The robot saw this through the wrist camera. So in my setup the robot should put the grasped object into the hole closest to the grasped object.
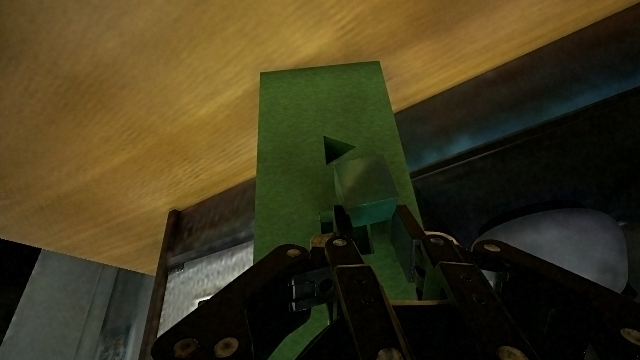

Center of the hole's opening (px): [345, 231]
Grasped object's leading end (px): [362, 203]
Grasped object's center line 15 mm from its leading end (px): [364, 189]
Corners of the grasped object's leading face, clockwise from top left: [334, 188], [378, 179], [392, 219], [345, 229]
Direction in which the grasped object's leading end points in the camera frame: [0.05, 0.51, 0.86]
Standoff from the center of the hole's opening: 11.0 mm
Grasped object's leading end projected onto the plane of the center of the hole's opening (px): [361, 212]
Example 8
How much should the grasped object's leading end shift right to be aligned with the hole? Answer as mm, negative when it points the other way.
-8.3
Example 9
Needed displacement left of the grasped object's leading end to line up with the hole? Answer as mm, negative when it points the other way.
8.3
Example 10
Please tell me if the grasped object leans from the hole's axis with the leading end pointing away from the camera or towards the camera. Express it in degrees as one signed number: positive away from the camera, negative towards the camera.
1
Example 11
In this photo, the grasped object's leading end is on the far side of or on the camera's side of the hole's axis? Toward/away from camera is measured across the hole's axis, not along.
Far side
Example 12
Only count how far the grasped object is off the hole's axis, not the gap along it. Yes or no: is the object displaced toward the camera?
No
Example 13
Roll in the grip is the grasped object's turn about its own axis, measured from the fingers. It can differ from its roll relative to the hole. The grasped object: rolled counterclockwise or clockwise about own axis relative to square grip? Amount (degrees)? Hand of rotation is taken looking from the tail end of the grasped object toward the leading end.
11 deg counterclockwise
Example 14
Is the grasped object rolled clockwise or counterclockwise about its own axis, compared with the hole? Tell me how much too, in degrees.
8 deg counterclockwise
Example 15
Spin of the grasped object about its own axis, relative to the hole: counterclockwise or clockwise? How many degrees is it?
8 deg counterclockwise
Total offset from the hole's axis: 15.2 mm
